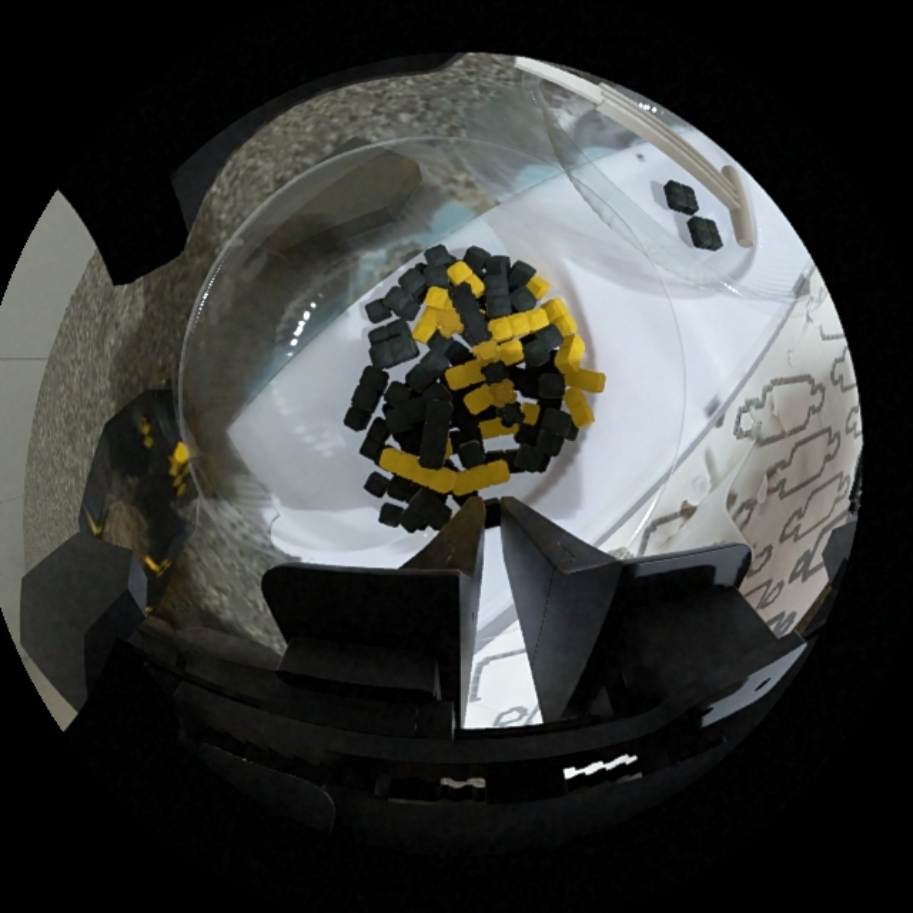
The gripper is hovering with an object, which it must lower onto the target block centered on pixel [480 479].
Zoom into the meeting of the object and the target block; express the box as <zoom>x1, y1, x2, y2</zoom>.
<zoom>390, 450, 540, 600</zoom>
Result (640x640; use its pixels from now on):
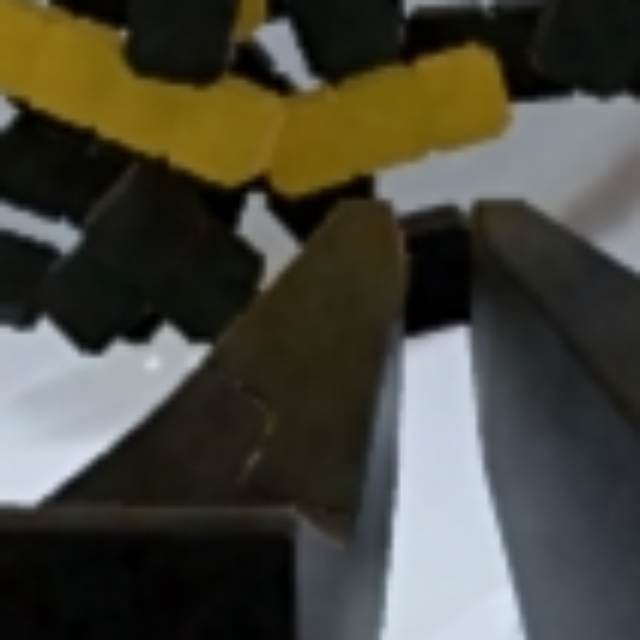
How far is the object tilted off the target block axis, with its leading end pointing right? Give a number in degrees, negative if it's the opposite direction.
-3
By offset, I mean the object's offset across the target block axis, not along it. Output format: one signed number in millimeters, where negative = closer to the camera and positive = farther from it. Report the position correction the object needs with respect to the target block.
-11
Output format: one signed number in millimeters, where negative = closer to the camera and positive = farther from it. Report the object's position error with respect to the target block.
11
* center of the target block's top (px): [385, 128]
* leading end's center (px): [427, 257]
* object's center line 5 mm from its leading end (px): [433, 276]
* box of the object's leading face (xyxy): [367, 198, 486, 315]
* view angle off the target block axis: 13°
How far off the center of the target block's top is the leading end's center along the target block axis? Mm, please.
Hard to tell from nearly end-on: probably 2 to 14 mm. A side view would help.
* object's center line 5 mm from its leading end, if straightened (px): [430, 277]
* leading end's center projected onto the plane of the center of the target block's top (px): [425, 244]
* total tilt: 3°
